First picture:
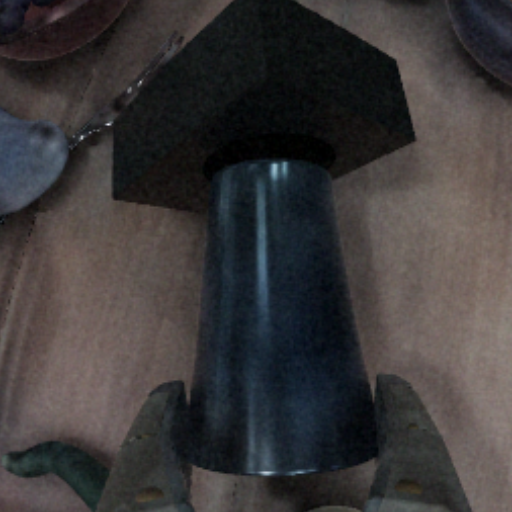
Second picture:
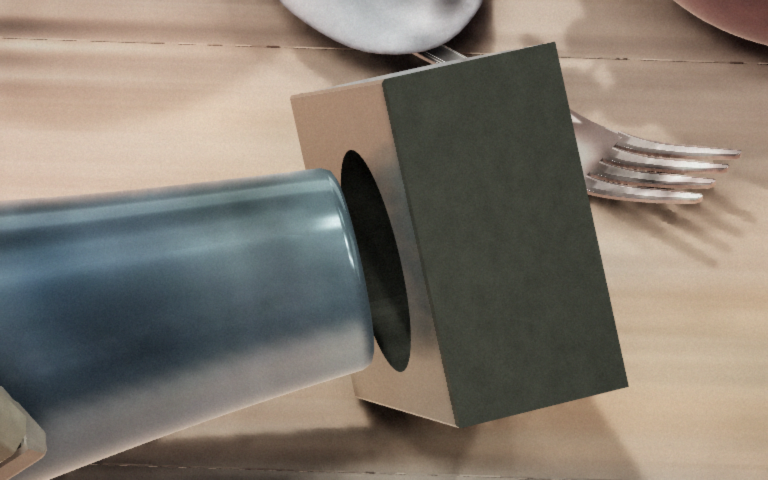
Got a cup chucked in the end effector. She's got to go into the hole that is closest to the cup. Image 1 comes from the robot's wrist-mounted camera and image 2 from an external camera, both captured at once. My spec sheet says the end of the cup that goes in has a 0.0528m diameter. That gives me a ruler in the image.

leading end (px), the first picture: [271, 177]
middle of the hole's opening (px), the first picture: [269, 165]
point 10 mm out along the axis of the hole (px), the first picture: [272, 188]
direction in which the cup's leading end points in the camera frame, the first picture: [-0.04, -0.98, 0.18]
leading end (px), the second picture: [353, 266]
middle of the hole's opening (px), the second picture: [374, 261]
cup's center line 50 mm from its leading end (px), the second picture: [144, 311]
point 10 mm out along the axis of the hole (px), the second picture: [334, 270]
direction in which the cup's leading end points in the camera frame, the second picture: [0.97, -0.21, 0.10]
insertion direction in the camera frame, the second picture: [0.95, -0.22, 0.22]
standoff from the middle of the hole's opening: 5.3 mm
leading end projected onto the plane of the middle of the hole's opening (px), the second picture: [375, 261]
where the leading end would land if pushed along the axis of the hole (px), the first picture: [269, 165]
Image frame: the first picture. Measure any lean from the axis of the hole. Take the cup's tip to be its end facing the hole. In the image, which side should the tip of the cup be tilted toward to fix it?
Left
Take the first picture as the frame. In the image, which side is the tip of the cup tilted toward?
Right
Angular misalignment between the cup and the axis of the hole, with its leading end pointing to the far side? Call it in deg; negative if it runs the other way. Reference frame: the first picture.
-4
